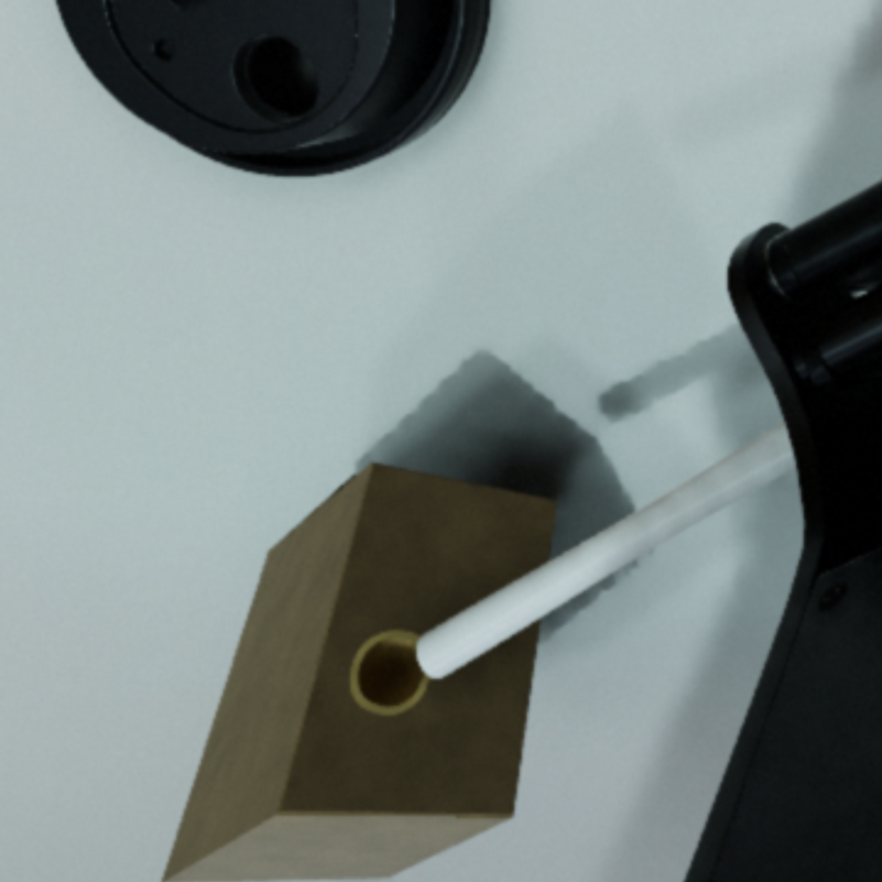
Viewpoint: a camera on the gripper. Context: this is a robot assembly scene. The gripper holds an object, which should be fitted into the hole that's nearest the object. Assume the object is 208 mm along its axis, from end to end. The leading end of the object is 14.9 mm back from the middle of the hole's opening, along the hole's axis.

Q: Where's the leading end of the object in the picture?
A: x=433, y=655
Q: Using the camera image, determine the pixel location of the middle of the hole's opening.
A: x=392, y=670
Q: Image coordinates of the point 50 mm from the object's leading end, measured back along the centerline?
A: x=681, y=507
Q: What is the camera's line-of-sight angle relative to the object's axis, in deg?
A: 53°
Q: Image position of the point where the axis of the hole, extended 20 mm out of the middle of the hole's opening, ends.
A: x=448, y=634
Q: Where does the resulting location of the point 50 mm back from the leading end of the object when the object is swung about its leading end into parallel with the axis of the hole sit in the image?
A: x=595, y=550
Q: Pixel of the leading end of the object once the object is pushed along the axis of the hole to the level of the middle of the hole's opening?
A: x=392, y=682
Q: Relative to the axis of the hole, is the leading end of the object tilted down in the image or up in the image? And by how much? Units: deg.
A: down, 17°
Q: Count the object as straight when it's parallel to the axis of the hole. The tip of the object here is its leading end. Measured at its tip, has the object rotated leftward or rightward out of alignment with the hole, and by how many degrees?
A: Leftward, 17°
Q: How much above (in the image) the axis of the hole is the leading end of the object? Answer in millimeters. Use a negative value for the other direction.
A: -1.8
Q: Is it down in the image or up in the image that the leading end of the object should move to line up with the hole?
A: up
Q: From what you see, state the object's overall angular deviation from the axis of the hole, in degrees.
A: 25°
